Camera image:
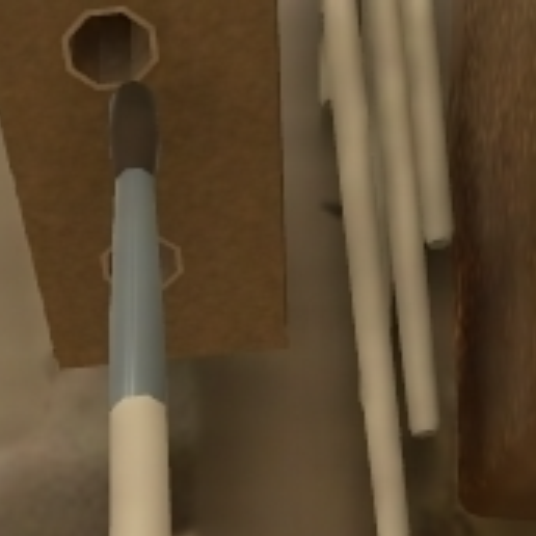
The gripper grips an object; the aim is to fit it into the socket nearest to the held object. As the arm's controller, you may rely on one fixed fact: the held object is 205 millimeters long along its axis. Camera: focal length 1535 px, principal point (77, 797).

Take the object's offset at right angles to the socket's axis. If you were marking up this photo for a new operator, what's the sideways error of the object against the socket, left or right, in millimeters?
Right, 2.8 mm
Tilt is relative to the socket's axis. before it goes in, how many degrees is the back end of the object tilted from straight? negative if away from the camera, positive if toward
+4.3°
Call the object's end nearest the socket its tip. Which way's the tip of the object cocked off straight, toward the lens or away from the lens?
Away
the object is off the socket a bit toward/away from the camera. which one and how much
toward, 3.5 mm
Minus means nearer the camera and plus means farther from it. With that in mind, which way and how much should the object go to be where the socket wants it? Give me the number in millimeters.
+3.5 mm
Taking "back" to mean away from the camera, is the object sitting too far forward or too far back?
too far forward
